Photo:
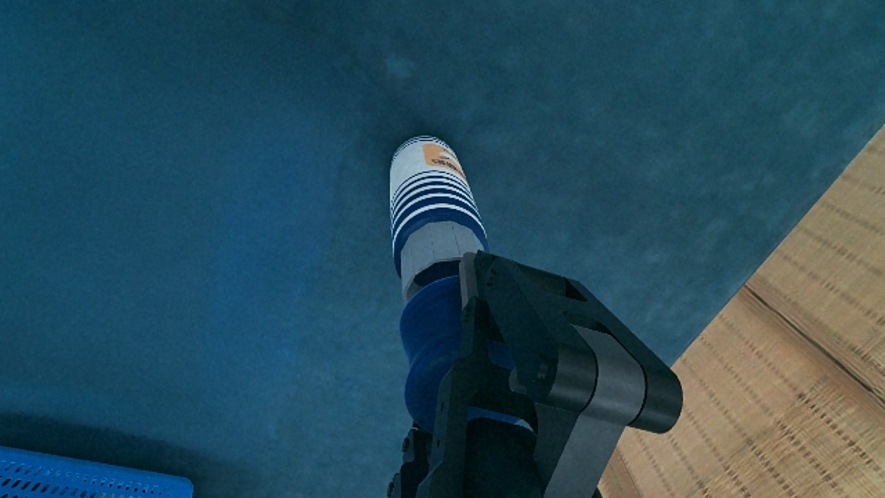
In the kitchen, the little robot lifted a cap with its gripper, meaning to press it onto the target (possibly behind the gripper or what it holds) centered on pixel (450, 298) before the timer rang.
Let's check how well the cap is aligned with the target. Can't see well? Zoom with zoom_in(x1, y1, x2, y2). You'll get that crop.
zoom_in(360, 210, 570, 420)
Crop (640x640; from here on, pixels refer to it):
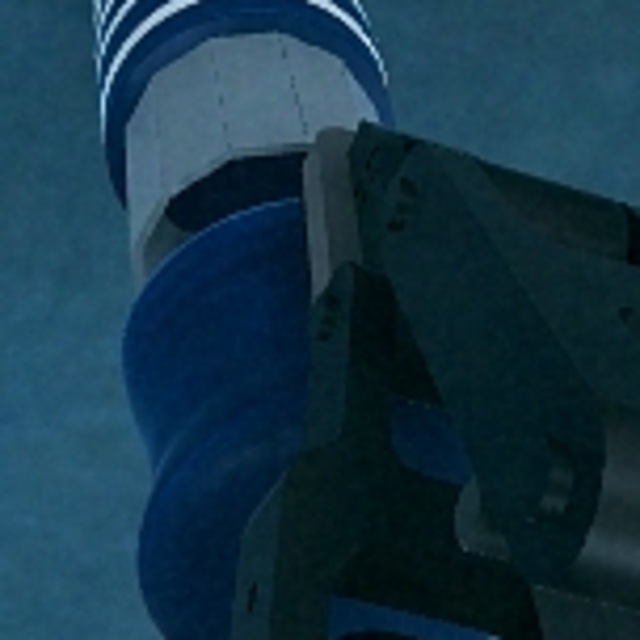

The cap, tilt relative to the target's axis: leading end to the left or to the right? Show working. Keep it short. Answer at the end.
Leading end at [296, 344]
10 mm back along its center line: [311, 394]
If it were straight, that would be at [305, 392]
The difference has a component of 5.0 px to the right
At about 7.85 px/mm, that's 5.0 / 7.85 = 0.6 mm
Its back end leans asin(0.6 / 10) = 3° that way, so its leading end points to the left
=> left

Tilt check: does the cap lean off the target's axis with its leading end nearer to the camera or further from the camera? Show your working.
If it were straight, the cap would be seen about 38° from end-on
It's seen about 41° from end-on
Its back end leans 41 - 38 = 3° further from the camera, so its leading end points nearer to the camera
=> nearer

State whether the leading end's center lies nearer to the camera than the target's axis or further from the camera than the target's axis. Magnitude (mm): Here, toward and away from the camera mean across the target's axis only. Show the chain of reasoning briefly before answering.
Leading end at [296, 344], target at [276, 270]
Gap along the axis ≈ 10.7 mm
Pushed straight on, it lands at [286, 297]
Its miss has a component of 29.2 px further from the camera
Scale that way ≈ 5.9 px/mm
Offset = 29.2 / 5.9 = 4.9 mm
=> further, 4.9 mm

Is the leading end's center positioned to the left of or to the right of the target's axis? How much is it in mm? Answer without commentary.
right, 0.6 mm
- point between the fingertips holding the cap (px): [317, 338]
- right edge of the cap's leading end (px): [465, 302]
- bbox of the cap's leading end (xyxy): [120, 198, 465, 473]
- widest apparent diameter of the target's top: 289 px
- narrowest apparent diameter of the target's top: 237 px
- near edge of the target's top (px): [251, 144]
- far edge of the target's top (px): [299, 383]
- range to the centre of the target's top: 19.9 cm
